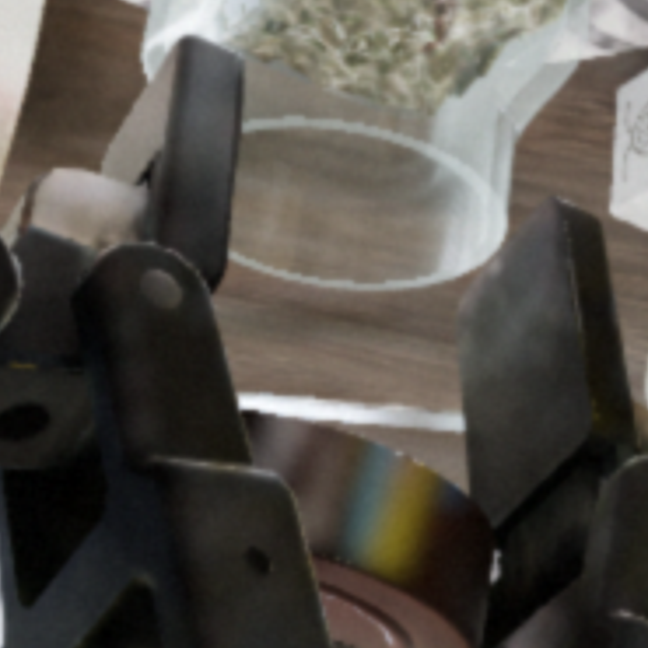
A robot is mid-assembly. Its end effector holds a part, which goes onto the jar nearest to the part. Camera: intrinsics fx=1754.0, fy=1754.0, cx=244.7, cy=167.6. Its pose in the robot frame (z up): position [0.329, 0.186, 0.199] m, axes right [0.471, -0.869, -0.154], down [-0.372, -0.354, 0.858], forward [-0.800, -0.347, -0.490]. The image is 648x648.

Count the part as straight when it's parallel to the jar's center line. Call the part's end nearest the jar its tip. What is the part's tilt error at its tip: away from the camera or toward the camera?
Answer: The tip is off by 2° away from the camera.

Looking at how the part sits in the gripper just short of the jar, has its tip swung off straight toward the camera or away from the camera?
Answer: Its tip has swung 2° away from the camera.

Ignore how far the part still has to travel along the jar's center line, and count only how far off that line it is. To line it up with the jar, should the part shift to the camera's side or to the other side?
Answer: the camera's side

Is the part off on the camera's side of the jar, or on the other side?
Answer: the other side

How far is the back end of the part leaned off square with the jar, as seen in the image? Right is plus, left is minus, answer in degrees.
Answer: -5°

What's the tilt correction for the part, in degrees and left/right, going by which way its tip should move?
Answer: 5° left

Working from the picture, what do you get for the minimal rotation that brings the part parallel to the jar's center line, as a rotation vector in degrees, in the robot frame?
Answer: [5, 0, 0]

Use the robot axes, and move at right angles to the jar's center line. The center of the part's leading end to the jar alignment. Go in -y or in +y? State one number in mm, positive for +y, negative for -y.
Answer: +0.7

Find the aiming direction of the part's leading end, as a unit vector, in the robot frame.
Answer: [0.00, -0.09, -1.00]

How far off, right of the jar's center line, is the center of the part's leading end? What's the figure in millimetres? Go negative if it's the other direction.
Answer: -0.5
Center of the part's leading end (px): (283, 502)
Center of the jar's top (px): (331, 210)
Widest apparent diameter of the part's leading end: 431 px
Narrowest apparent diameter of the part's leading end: 156 px
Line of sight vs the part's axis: 69°
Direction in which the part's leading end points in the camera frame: [0.23, -0.82, 0.52]
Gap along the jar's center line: 33.1 mm
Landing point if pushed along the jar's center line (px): (325, 220)
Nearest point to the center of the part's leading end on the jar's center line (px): (289, 494)
